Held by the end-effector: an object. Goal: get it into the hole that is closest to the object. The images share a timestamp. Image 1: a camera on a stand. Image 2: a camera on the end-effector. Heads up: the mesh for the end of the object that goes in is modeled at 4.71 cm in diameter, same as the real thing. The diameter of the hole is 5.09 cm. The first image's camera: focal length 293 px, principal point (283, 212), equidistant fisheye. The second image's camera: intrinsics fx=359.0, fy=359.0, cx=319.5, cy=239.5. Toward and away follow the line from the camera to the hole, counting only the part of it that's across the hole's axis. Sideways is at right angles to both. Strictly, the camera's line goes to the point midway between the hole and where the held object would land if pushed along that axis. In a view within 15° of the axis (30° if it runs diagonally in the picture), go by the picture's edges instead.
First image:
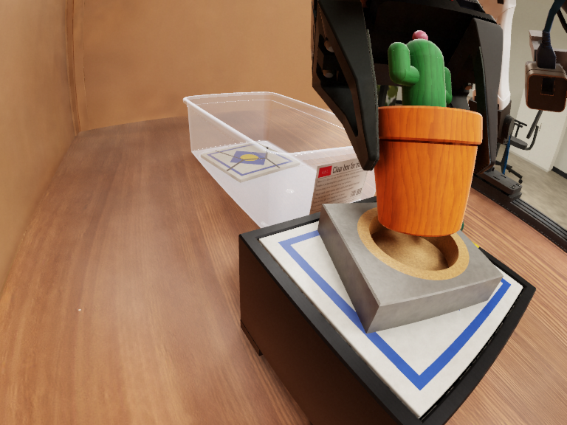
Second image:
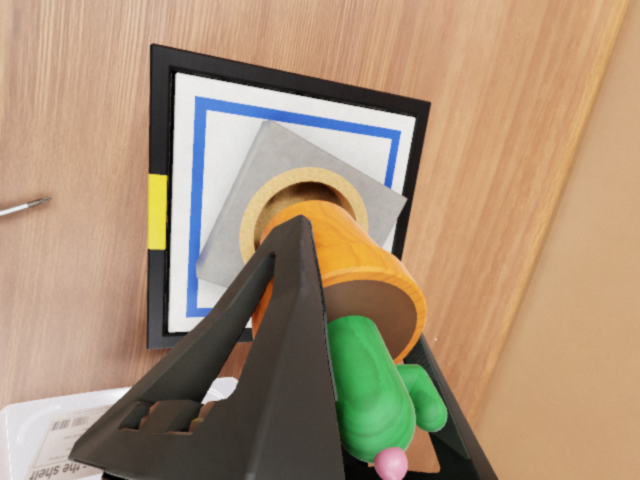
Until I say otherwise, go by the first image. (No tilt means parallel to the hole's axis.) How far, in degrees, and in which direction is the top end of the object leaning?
15° to the left
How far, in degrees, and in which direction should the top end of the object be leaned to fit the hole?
15° to the right
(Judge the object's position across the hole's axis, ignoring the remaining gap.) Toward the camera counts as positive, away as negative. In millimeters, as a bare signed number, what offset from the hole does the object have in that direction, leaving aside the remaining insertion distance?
-2.2
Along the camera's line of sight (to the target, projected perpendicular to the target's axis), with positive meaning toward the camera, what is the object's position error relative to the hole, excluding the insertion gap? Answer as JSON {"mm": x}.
{"mm": -2.2}
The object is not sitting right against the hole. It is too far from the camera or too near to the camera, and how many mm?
Too far from the camera, by 2.2 mm.
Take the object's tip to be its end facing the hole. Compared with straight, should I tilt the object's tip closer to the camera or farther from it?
Farther from the camera.
